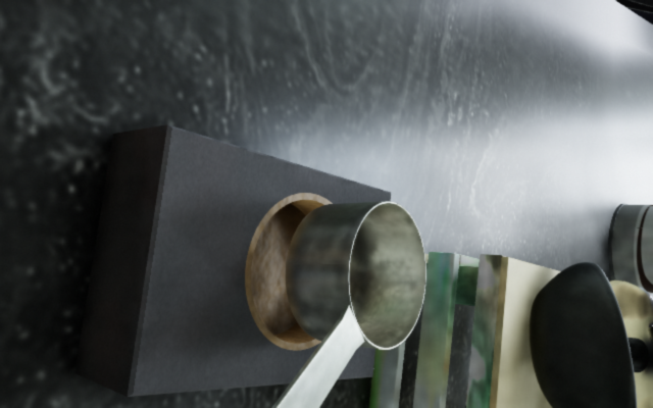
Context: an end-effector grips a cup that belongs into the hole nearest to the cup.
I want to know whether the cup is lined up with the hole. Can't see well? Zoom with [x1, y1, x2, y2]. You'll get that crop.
[170, 110, 430, 370]
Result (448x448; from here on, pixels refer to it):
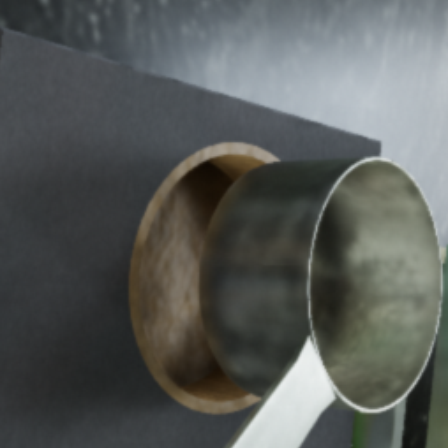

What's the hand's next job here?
Tilt the cup's tail end 3.0° down in the image and 4.5° towards the camera, pivoting on its leading end. Then push it straight in.
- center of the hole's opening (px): (234, 277)
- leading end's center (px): (268, 278)
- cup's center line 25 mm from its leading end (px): (387, 283)
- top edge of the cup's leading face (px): (275, 167)
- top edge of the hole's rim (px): (248, 155)
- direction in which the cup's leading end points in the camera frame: [-0.79, 0.04, 0.61]
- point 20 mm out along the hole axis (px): (317, 286)
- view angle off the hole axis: 45.6°
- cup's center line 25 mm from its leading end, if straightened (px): (380, 290)
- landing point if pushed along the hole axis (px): (238, 275)
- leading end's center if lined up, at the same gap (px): (264, 280)
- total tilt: 5.4°
